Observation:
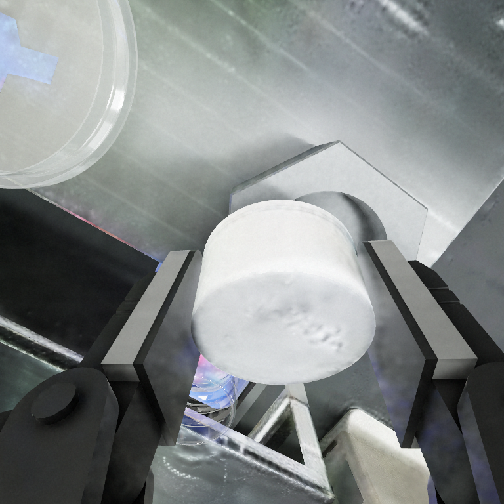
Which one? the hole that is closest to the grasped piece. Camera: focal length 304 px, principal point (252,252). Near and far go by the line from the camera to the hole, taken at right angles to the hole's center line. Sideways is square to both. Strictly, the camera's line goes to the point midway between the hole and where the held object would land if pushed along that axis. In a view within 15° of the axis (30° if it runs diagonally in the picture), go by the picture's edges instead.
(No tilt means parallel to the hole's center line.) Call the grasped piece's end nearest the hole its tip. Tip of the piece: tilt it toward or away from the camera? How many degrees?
Away, 18°
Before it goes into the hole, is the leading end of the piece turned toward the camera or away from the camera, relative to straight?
toward
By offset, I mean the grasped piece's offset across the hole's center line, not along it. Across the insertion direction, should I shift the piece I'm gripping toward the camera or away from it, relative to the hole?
I should shift it away from the camera.
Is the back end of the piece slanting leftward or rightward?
It slants leftward.
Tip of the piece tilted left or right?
Right
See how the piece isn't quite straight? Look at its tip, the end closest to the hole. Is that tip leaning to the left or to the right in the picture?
Right
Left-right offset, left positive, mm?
12 mm
